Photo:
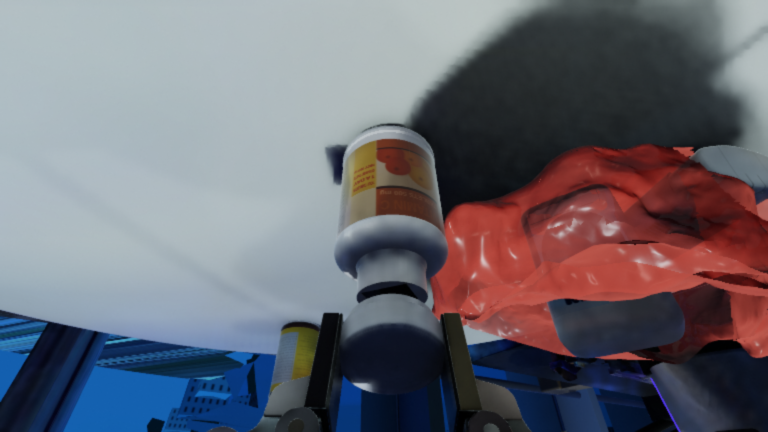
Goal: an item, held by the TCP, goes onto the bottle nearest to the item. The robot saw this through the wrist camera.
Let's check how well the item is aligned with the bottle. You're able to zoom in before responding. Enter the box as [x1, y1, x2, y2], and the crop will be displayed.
[300, 220, 490, 410]
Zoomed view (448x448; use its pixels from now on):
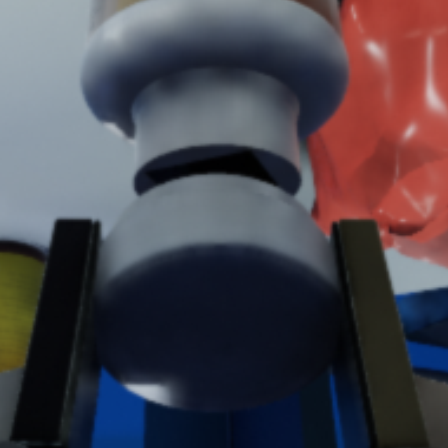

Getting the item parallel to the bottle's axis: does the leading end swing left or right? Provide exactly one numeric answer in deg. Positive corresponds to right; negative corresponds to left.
0

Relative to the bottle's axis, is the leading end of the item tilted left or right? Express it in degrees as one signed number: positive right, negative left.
0

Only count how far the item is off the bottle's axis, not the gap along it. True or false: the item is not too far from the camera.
True

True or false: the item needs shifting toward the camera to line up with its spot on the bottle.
False

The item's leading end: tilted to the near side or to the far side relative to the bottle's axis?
far side

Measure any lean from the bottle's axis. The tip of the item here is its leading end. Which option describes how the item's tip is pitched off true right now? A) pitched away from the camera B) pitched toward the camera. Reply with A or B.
A

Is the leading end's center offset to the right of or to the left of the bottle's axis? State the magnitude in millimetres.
0.8 mm left

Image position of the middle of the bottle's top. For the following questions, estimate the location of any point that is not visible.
(217, 185)

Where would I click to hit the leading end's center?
(214, 254)

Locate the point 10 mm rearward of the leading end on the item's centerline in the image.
(216, 304)

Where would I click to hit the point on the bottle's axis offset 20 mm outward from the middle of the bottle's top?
(220, 291)

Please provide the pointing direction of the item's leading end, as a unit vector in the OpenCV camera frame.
[-0.01, -0.50, 0.87]

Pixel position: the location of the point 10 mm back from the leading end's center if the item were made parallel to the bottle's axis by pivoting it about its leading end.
(216, 315)

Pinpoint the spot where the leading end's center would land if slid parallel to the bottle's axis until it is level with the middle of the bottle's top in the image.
(212, 166)
